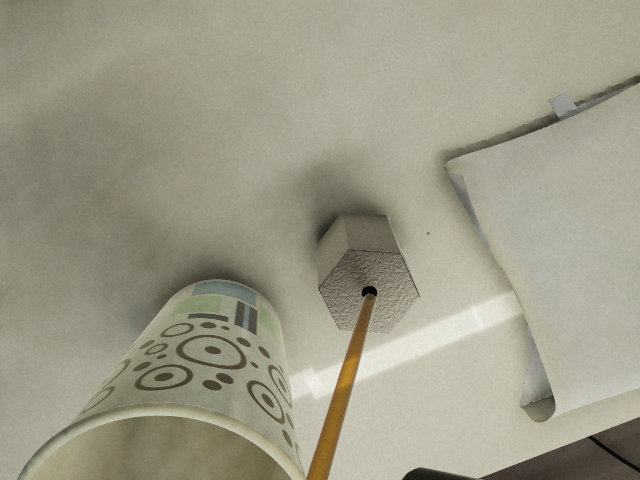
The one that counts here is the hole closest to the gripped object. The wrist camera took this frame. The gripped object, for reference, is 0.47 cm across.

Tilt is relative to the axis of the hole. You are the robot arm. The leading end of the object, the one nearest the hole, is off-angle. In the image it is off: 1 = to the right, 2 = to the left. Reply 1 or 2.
1
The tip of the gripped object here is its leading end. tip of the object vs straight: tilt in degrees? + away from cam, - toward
+3°
